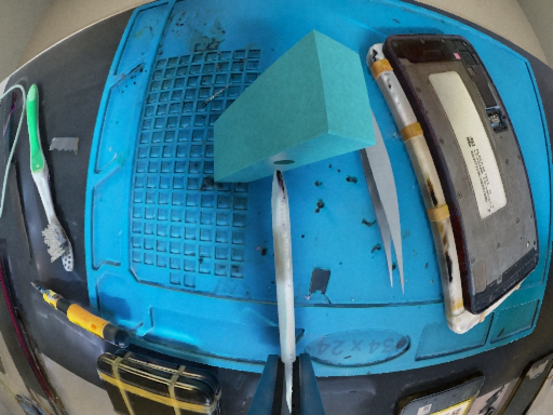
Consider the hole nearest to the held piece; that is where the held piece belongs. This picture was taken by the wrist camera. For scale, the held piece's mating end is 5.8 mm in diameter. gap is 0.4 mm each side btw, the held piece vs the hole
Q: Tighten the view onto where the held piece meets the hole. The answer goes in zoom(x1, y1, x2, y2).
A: zoom(220, 140, 330, 250)
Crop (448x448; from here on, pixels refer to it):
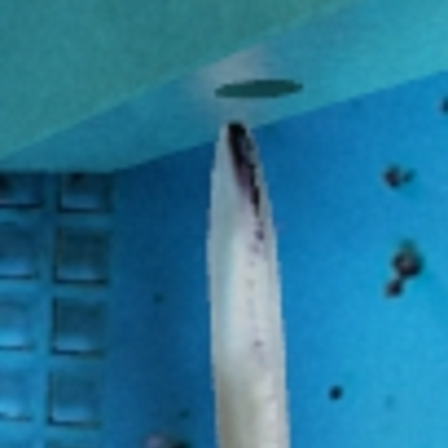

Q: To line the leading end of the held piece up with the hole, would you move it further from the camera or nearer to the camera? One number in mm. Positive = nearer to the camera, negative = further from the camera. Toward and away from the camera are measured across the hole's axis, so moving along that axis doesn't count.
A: 9.1

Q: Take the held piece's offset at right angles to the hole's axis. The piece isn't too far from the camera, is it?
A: Yes, it is.

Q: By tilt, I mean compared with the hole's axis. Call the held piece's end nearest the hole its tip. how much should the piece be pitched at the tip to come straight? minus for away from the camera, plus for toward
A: -7°

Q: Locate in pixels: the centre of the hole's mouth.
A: (258, 89)

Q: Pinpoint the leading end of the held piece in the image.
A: (234, 122)

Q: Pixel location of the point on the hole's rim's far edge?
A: (258, 98)

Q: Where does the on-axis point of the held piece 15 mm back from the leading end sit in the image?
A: (245, 302)

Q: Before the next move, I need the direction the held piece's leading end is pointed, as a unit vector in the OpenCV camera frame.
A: [-0.06, -0.99, -0.10]

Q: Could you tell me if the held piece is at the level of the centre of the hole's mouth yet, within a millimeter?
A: Yes

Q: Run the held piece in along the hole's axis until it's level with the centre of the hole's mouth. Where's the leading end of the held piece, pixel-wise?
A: (234, 114)
